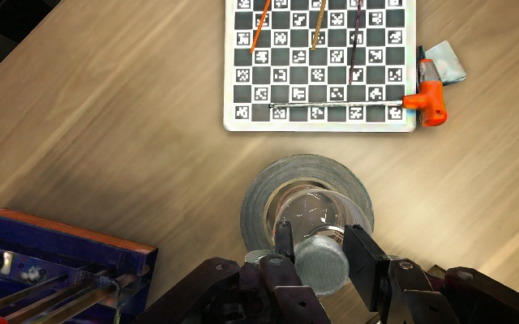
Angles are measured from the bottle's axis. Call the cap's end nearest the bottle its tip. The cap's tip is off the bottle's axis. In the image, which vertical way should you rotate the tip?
Down

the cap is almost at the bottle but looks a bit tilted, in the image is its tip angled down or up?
its tip is angled up.

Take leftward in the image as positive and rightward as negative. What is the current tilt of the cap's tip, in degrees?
5.5°

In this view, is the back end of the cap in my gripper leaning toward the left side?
No

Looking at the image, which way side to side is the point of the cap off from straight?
Left

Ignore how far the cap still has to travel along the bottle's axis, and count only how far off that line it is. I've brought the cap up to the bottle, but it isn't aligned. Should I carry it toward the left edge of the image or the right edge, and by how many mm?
The right edge, 8.2 mm

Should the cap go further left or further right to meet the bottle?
right
